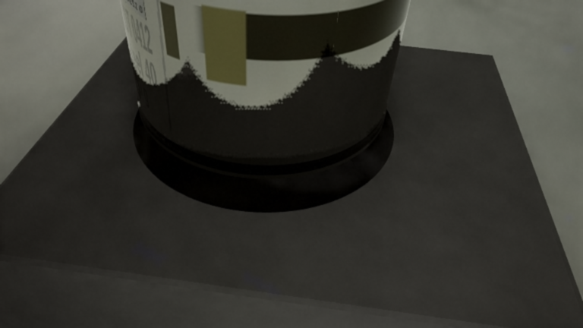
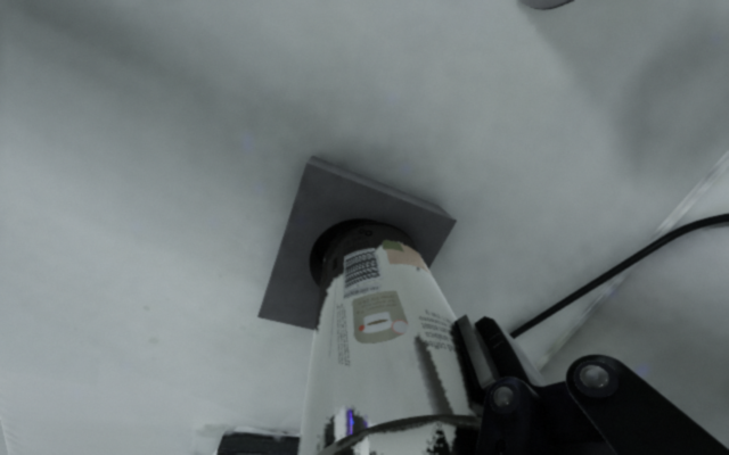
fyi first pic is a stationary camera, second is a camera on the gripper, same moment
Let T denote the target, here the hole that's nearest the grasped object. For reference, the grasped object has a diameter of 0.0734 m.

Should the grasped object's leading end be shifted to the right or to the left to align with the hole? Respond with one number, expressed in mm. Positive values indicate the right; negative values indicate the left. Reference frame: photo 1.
+0.5

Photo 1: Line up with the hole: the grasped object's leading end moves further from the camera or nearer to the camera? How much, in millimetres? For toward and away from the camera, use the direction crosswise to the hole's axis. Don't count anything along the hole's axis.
9.7 mm nearer

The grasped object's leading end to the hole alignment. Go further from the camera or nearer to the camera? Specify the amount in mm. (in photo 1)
9.7 mm nearer
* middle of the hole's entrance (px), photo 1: (265, 117)
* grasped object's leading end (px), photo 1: (264, 94)
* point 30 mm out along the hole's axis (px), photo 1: (267, 20)
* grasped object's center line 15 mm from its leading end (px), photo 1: (265, 50)
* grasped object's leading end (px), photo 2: (371, 266)
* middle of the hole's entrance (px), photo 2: (358, 263)
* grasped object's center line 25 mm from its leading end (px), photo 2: (375, 286)
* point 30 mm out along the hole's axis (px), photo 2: (362, 288)
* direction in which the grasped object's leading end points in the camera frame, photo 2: [-0.08, -0.40, 0.91]
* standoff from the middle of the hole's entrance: 1.5 mm
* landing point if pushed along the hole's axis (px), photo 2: (371, 265)
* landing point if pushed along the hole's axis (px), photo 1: (264, 98)

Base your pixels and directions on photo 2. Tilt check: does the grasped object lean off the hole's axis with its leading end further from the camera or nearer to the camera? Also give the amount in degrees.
0°

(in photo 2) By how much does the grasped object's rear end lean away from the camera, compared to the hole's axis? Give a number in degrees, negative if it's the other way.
0
